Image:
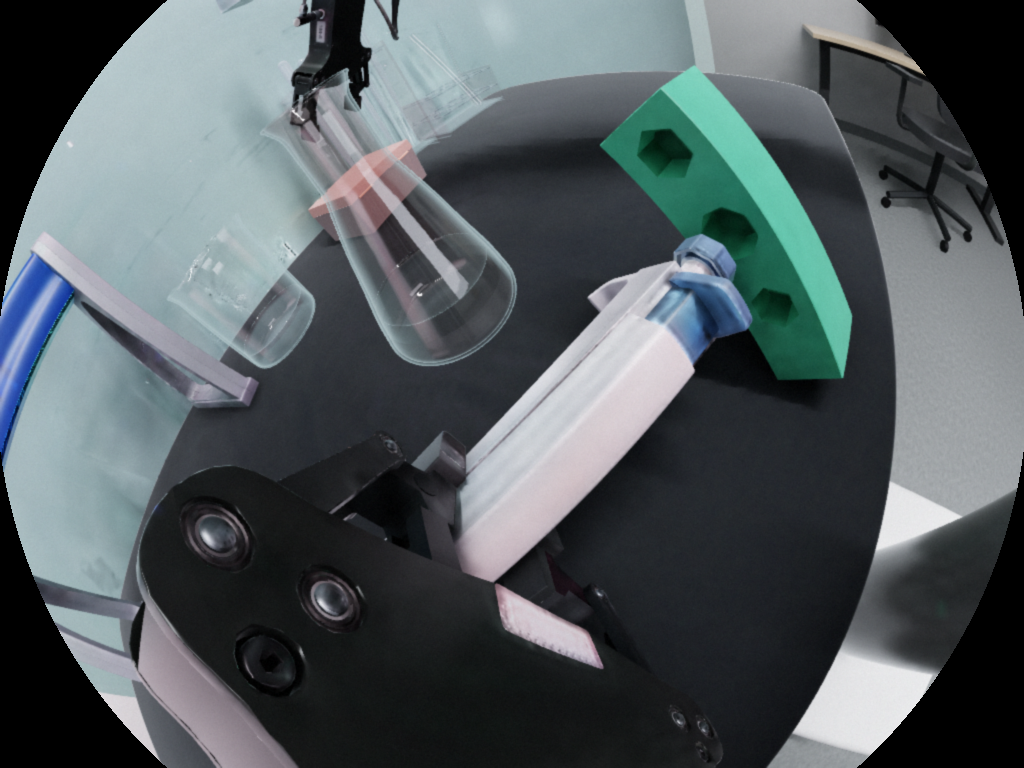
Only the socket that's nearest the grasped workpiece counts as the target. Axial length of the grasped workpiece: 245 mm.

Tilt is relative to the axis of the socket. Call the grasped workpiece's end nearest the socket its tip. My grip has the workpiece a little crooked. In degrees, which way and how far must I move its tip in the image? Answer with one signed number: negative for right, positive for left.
9°
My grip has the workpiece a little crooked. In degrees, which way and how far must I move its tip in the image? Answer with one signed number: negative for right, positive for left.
9°
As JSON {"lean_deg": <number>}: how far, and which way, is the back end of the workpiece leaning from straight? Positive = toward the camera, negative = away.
{"lean_deg": -8}
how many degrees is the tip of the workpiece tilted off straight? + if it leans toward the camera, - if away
+8°
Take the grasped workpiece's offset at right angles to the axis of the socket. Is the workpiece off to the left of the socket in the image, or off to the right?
It's off to the left.
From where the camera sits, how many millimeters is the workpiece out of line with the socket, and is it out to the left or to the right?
1.9 mm, to the left
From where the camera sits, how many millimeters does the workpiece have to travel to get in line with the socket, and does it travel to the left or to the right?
1.9 mm, to the right
